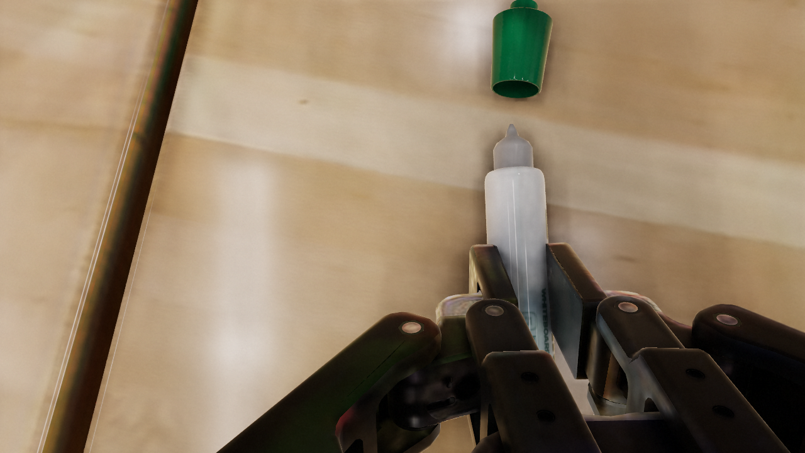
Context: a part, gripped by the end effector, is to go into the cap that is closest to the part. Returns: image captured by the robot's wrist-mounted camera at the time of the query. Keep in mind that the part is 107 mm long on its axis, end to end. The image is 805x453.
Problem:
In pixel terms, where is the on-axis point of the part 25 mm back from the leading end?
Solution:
(515, 205)

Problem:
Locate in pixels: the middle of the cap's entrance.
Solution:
(515, 89)

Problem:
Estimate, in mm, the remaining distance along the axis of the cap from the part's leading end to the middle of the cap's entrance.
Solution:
10.5 mm

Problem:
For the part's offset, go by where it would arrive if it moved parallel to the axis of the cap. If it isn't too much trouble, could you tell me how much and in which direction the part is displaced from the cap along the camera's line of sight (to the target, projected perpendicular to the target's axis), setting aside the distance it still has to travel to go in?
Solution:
1.7 mm away from the camera

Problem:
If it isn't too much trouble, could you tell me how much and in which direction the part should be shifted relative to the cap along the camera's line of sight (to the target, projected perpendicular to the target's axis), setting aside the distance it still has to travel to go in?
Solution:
1.7 mm toward the camera

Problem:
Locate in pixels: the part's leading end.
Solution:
(511, 124)

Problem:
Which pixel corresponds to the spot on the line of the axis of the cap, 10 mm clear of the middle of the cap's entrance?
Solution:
(512, 121)

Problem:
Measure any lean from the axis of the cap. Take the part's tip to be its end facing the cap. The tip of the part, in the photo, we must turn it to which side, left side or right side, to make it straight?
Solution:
right

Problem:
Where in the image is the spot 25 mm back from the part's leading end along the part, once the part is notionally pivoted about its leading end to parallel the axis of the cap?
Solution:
(503, 204)

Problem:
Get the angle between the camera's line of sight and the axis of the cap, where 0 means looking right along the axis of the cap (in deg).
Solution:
68 deg
